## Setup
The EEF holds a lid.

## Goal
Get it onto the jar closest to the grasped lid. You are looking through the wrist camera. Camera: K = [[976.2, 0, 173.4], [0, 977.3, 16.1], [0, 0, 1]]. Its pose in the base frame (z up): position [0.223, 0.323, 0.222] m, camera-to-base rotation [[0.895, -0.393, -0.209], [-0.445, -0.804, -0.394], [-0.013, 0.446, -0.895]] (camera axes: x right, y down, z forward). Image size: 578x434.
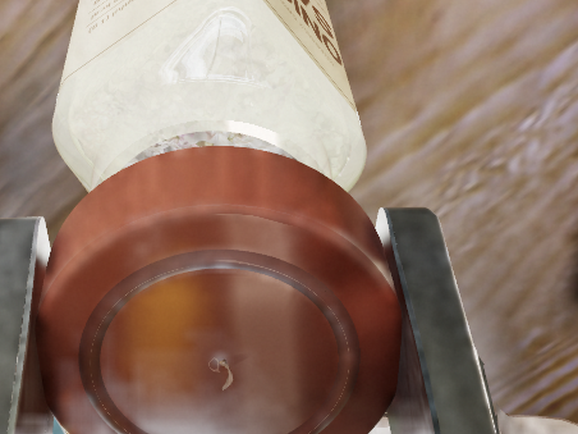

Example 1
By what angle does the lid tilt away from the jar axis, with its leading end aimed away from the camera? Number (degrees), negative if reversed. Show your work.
Leading end at (216, 291)
10 mm back along its center line: (218, 348)
If it were straight, that would be at (218, 349)
The difference has a component of 1.0 px closer to the camera
At about 6.16 px/mm, that's 1.0 / 6.16 = 0.2 mm
Its back end leans asin(0.2 / 10) = 1° that way, so its leading end points farther from the camera
So: 1
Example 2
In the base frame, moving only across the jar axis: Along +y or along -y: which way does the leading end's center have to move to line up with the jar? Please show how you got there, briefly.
Move right ≈ -0.1 mm, along [0.92, -0.40, 0.00]
Move farther from the camera ≈ 6.3 mm, along [-0.40, -0.92, 0.00]
y: -0.1 × -0.4 + 6.3 × -0.92 = -5.8 mm
So: -y
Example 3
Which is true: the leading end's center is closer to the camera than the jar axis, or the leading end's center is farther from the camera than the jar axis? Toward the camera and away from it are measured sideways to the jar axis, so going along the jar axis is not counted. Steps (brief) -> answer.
Leading end at (216, 291), jar at (213, 226)
Gap along the axis ≈ 21.2 mm
Pushed straight on, it lands at (212, 192)
Its miss has a component of 33.8 px closer to the camera
Scale that way ≈ 5.35 px/mm
Offset = 33.8 / 5.35 = 6.3 mm
So: closer
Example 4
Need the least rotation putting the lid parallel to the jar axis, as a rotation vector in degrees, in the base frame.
[1, 0, 0]
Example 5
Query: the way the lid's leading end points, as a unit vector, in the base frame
[-0.01, -0.02, -1.00]
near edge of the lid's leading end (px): (210, 144)
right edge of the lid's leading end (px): (391, 287)
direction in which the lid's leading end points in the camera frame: [0.01, -0.43, 0.90]
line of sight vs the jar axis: 39 degrees
